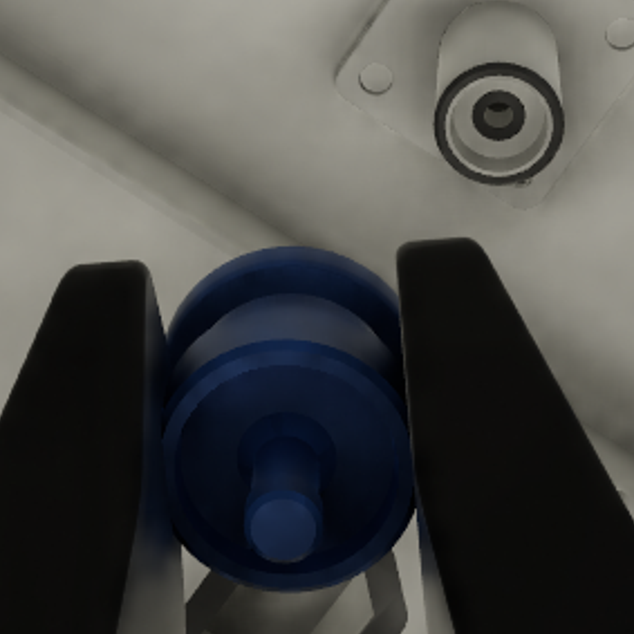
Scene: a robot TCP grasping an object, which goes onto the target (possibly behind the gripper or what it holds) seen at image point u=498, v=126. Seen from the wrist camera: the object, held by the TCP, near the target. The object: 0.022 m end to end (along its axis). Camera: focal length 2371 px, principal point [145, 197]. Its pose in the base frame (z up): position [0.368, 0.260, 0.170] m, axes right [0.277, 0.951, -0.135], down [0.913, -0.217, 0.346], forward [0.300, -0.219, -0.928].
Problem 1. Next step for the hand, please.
Tilt the object's back end 3° left and 5° away from the camera, pivoting on its leading end. Shift the object 11 mm right and 5 mm toward the camera. Then slide it straight on.
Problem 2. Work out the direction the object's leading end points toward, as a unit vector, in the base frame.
[0.07, -0.08, -0.99]
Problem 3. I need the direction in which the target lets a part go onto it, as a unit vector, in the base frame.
[0.00, 0.00, -1.00]
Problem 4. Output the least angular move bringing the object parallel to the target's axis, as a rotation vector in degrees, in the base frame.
[5, 4, 0]
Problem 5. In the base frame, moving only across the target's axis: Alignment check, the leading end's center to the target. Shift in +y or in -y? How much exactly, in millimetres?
12 mm +y
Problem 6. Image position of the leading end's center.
[292, 368]
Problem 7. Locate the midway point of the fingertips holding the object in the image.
[265, 304]
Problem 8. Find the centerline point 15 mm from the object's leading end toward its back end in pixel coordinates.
[287, 471]
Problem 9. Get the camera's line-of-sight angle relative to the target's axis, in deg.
19
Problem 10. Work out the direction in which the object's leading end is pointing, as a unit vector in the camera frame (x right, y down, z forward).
[0.07, -0.26, 0.96]
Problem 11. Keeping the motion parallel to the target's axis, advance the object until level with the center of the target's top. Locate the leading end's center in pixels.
[326, 188]
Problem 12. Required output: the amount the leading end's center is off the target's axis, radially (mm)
12
